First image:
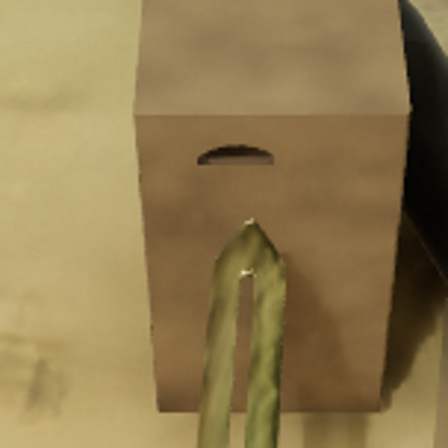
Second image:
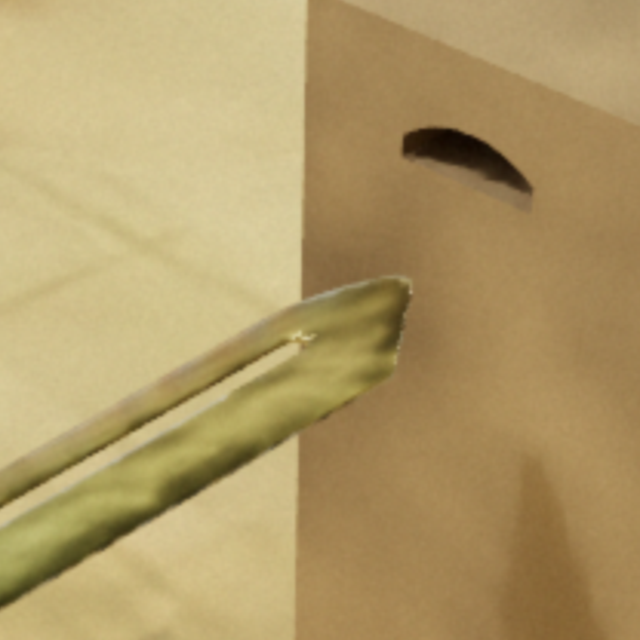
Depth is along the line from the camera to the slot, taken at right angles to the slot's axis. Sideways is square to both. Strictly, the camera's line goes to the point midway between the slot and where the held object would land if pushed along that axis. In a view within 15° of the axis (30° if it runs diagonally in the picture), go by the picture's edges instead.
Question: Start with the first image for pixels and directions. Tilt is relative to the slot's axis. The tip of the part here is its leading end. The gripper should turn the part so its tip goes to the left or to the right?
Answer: So the tip goes to the left.
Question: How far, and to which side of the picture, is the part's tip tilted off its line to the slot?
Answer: 3.3° to the right
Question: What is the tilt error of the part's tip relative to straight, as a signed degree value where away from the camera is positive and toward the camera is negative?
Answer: -3.9°
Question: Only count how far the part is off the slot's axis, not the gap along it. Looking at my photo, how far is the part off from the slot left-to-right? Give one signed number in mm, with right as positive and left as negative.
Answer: +2.1 mm
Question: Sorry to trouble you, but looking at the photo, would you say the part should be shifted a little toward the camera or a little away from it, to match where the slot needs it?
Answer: toward
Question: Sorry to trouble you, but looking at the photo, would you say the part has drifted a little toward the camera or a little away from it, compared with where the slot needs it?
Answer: away
